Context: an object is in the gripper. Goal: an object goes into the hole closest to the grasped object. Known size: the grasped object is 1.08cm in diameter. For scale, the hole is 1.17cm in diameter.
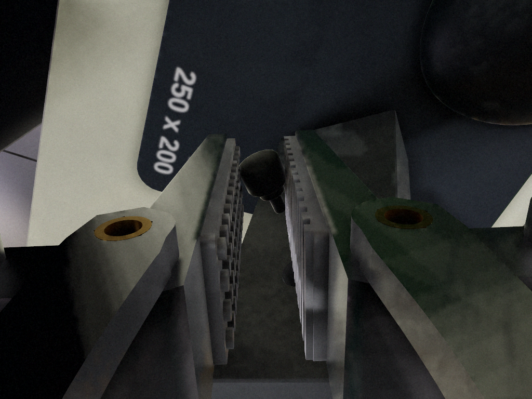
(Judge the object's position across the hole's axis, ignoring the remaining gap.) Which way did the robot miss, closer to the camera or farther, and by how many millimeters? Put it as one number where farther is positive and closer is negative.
-2.9 mm

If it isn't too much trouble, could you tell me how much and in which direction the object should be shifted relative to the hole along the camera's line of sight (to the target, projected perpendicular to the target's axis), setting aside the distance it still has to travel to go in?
2.9 mm away from the camera

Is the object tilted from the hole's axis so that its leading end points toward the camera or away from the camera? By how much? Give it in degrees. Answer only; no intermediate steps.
Away, 0.5°

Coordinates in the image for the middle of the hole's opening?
(300, 271)

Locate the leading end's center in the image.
(281, 209)

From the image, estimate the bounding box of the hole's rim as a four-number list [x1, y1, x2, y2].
[281, 257, 319, 286]

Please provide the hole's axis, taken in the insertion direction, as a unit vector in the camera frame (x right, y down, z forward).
[0.38, 0.76, 0.52]

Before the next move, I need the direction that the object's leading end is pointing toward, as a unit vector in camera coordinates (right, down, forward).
[0.39, 0.76, 0.53]

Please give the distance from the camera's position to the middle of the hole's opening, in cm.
13.1 cm

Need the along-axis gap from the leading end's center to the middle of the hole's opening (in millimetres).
24.9 mm

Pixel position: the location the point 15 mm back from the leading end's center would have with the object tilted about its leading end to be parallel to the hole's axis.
(259, 164)

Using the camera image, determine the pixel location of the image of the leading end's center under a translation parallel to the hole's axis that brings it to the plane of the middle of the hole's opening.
(311, 273)
